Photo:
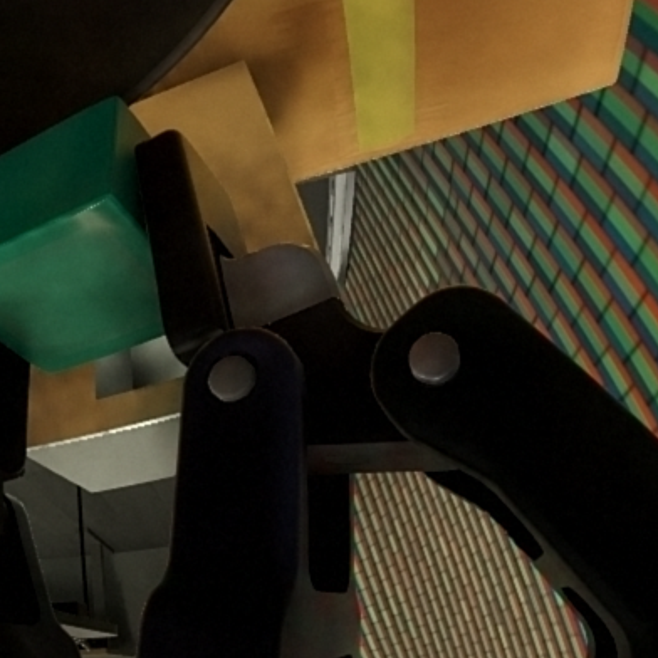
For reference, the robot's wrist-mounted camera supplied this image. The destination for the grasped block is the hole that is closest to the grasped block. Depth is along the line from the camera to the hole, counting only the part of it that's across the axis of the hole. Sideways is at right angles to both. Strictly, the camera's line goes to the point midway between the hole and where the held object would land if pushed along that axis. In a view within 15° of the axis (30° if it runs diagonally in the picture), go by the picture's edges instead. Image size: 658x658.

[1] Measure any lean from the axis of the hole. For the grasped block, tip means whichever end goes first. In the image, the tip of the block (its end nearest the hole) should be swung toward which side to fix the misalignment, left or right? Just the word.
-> left

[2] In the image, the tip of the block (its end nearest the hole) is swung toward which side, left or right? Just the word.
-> right

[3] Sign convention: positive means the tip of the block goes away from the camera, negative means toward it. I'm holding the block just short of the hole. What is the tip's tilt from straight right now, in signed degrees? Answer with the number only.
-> -6

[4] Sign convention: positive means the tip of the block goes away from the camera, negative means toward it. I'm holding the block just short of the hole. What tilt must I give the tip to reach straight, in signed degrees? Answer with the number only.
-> 6

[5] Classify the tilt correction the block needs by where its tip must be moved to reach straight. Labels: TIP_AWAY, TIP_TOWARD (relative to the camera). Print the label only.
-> TIP_AWAY

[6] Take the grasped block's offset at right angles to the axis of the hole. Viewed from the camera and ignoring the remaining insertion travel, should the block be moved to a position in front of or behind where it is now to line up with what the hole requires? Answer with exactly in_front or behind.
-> behind

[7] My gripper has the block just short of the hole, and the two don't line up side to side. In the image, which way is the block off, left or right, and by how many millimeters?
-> Left, 3.0 mm

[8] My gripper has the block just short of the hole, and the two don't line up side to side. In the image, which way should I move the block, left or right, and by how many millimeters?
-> Right, 3.0 mm

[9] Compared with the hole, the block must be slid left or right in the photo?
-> Right
